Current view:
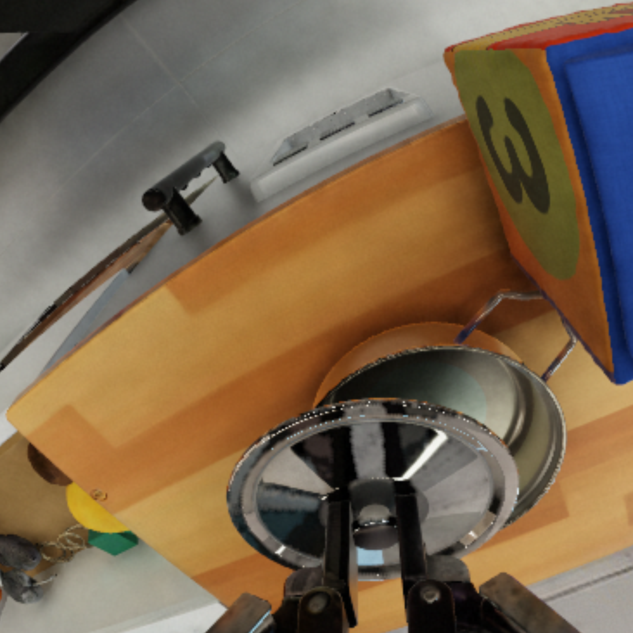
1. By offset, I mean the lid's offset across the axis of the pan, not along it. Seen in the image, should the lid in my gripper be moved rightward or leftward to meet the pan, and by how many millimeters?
Rightward, 22.9 mm
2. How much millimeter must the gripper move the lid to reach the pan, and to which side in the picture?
22.9 mm to the right
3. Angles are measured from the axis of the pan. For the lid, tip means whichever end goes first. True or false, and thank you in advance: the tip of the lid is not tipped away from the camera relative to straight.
True
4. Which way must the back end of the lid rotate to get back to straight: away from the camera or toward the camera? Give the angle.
Toward the camera, 6°
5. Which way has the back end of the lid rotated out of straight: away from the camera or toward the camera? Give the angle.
Away from the camera, 6°
